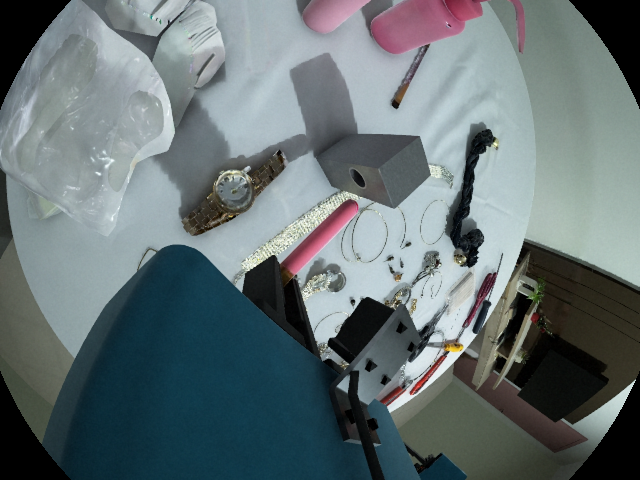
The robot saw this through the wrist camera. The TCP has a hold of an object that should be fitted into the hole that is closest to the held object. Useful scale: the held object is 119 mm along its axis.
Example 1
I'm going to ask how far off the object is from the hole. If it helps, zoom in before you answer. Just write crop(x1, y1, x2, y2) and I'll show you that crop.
crop(280, 130, 410, 260)
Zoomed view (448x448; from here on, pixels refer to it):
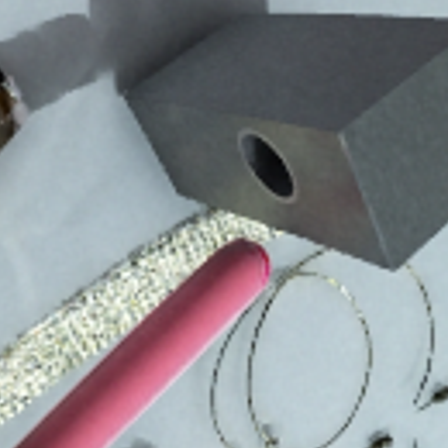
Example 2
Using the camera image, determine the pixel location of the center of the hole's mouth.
(267, 166)
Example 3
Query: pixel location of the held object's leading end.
(260, 249)
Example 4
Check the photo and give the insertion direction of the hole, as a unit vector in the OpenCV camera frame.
[0.75, -0.64, 0.16]
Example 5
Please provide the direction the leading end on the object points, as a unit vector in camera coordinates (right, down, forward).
[0.68, -0.68, 0.28]
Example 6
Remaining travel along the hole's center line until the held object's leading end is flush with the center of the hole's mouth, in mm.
8.0 mm
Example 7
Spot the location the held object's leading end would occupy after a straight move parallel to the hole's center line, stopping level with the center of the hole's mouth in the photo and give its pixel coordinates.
(287, 227)
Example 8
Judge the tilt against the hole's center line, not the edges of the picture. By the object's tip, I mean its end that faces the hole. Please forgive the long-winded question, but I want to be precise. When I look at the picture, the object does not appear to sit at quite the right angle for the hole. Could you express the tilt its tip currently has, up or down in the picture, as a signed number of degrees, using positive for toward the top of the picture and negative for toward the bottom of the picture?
+4°
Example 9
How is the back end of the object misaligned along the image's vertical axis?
Tilted down
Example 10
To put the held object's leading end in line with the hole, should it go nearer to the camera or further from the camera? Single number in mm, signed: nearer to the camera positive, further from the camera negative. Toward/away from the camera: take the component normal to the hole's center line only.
12.0
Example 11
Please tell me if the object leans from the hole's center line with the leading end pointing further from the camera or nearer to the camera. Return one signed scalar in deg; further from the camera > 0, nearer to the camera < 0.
8
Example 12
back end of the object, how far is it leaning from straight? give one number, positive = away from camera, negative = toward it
-8°
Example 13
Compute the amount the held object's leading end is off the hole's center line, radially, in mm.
17.4
